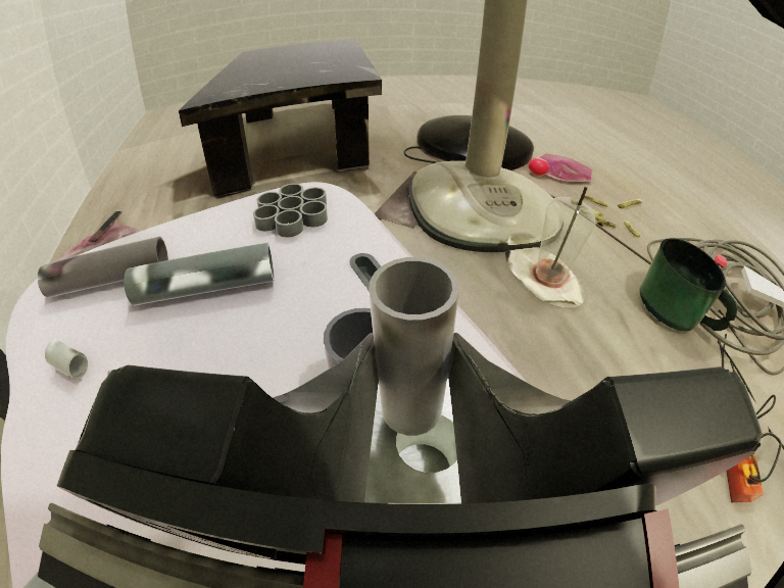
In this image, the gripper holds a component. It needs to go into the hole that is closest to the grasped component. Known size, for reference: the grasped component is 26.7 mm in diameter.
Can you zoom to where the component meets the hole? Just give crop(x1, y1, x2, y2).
crop(310, 250, 610, 550)
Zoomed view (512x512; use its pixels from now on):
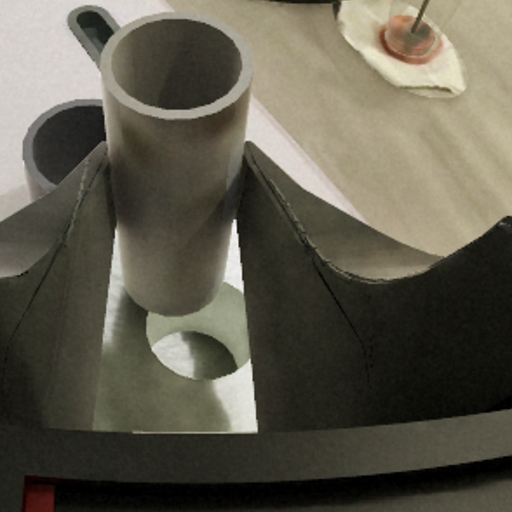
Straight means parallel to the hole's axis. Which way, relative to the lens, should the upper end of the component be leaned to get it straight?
Away from the lens
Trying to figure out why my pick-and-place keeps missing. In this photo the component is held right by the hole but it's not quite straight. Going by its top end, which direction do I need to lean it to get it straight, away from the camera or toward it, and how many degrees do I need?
Away from the camera, 2°
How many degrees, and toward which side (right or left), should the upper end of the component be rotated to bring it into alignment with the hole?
3° to the right
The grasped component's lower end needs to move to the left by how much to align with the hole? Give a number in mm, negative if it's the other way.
-10.6
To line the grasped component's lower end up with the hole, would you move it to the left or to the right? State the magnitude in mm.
Right, 10.6 mm
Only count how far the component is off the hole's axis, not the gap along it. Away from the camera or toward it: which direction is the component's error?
Away from the camera.
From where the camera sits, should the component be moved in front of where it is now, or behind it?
in front
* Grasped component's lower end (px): (173, 270)
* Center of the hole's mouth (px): (203, 326)
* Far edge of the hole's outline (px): (213, 278)
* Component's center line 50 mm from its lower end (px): (175, 152)
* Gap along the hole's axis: 4.3 mm
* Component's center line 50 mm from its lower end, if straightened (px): (191, 150)
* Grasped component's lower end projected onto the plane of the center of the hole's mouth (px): (172, 278)
